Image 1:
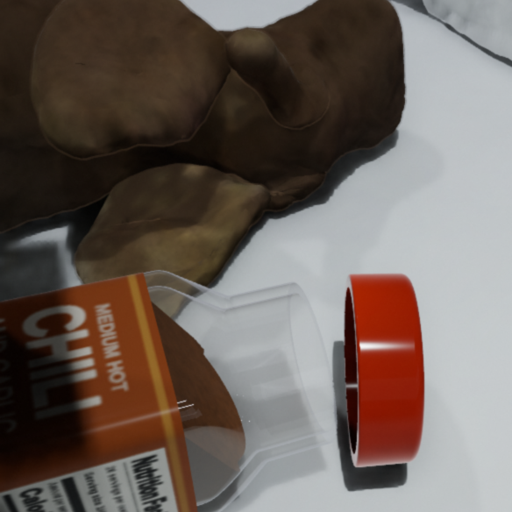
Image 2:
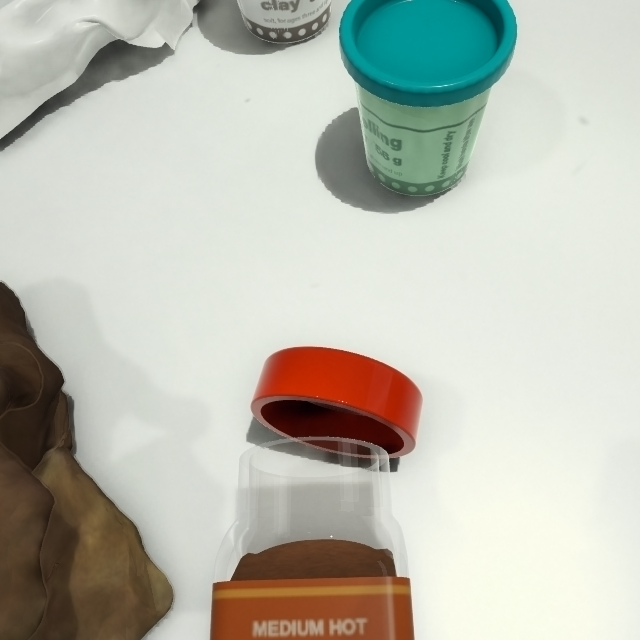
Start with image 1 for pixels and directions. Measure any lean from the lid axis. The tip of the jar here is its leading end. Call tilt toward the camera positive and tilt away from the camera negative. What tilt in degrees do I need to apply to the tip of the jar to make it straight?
+10°
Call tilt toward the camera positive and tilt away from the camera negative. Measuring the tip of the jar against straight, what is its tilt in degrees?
-10°
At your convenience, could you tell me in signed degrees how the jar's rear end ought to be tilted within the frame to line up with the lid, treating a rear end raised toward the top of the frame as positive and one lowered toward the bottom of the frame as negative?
+11°
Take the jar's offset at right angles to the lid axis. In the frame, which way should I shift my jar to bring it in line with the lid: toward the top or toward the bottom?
bottom
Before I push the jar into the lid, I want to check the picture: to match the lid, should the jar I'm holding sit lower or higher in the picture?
lower
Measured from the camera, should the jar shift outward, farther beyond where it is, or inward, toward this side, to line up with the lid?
Inward
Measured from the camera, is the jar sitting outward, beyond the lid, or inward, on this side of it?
Outward
